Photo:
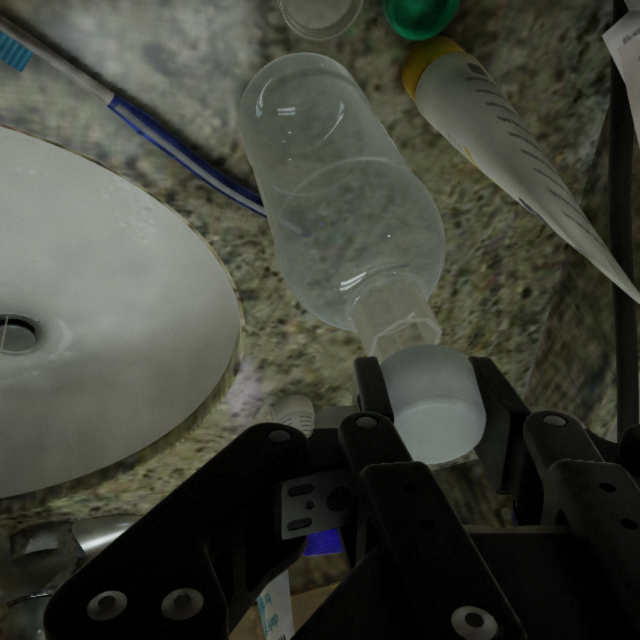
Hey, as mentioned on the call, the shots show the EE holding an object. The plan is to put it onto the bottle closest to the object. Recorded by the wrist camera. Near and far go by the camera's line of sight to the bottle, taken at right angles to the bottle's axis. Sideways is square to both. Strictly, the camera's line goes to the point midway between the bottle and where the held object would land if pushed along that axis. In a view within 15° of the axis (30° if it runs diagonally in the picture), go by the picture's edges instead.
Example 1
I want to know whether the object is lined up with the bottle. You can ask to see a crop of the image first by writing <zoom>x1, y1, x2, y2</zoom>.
<zoom>300, 240, 510, 450</zoom>
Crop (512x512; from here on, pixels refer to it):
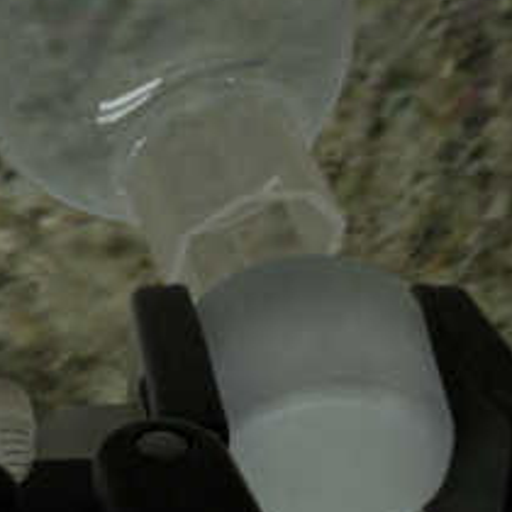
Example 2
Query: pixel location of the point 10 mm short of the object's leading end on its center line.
(312, 409)
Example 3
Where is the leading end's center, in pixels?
(298, 344)
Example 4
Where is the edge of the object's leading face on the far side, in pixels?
(329, 420)
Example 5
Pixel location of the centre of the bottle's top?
(256, 256)
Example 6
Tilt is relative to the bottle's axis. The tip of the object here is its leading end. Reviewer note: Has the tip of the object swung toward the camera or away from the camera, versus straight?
The tip has swung 10° away from the camera.
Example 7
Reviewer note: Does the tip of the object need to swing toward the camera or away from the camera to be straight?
The tip needs to swing 10° toward the camera.
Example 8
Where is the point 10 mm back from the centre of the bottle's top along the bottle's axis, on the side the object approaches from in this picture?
(283, 317)
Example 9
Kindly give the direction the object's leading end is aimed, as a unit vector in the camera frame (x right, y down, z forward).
[-0.02, -0.64, 0.77]
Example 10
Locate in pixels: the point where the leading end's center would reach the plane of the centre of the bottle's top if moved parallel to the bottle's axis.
(258, 253)
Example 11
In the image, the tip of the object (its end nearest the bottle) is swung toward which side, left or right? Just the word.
right
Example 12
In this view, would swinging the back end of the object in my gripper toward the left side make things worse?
Yes
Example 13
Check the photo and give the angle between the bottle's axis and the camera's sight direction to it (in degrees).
52
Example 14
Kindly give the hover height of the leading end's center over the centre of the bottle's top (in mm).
14.6
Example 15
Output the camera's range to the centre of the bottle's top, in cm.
17.7 cm
